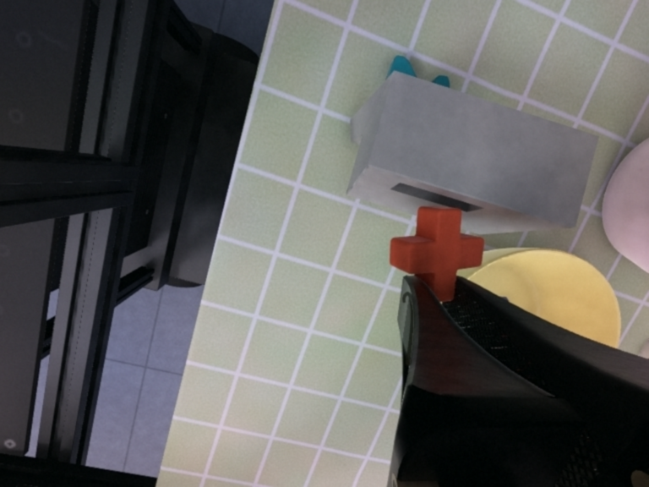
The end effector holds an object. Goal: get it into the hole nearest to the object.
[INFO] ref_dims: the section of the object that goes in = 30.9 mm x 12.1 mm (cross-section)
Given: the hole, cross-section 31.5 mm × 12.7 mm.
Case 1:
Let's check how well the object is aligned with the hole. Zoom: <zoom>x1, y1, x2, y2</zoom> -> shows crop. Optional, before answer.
<zoom>360, 110, 570, 320</zoom>
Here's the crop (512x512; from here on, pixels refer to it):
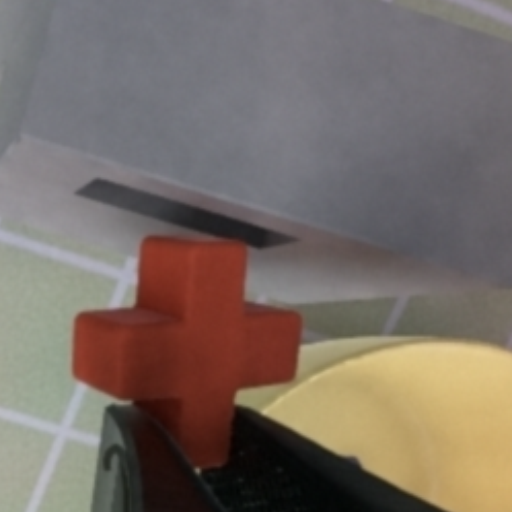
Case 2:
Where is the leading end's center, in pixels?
(192, 236)
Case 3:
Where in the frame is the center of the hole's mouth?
(183, 215)
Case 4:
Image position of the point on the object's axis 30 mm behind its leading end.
(178, 435)
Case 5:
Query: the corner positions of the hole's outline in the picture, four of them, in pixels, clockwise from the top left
(72, 194), (97, 176), (305, 239), (258, 249)
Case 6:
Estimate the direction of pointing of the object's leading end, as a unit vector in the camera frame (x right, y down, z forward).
[-0.01, -0.98, -0.21]
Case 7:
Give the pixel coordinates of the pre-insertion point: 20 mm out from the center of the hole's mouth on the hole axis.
(148, 344)
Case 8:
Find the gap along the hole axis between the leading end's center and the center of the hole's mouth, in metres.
0.004 m
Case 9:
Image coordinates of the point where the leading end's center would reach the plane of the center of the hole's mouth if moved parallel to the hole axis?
(200, 210)
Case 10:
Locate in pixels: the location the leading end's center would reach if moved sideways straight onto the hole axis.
(176, 240)
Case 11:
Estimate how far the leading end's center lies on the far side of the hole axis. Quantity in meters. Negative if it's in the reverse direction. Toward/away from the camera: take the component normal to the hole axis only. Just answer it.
-0.005
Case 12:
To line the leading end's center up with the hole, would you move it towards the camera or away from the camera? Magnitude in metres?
Away, 0.005 m
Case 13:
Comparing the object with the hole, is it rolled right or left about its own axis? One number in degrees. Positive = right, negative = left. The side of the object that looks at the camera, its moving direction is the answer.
18
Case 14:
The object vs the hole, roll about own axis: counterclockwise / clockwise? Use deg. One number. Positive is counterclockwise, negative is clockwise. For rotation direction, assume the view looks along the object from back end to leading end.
-18
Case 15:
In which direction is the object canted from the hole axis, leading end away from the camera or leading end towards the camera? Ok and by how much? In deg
Towards, 18°
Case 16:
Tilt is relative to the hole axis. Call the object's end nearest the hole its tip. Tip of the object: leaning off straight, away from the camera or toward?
Toward
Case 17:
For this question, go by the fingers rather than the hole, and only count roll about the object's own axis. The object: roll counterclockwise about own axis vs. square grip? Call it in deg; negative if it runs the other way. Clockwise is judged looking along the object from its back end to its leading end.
-19
